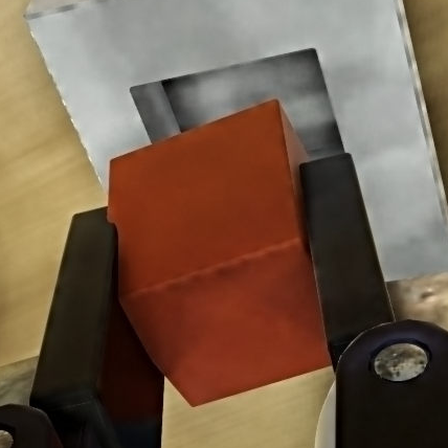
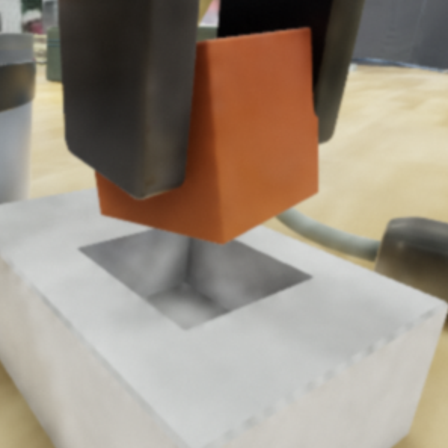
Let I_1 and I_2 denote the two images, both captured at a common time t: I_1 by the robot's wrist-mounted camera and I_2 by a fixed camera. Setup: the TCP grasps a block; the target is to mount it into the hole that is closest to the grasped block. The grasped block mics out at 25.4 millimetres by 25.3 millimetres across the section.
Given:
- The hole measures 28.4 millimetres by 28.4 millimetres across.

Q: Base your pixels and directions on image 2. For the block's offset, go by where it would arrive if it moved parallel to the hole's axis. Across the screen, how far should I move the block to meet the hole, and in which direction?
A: 1.8 mm to the left
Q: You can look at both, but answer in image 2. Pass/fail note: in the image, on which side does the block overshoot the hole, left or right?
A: Right
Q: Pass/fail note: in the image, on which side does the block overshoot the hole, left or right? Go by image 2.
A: Right
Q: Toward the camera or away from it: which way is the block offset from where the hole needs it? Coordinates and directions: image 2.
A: Away
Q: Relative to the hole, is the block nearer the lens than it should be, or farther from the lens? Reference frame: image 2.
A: Farther
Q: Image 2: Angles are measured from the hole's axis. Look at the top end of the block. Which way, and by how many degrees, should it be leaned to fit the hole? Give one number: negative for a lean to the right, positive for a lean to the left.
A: -10°
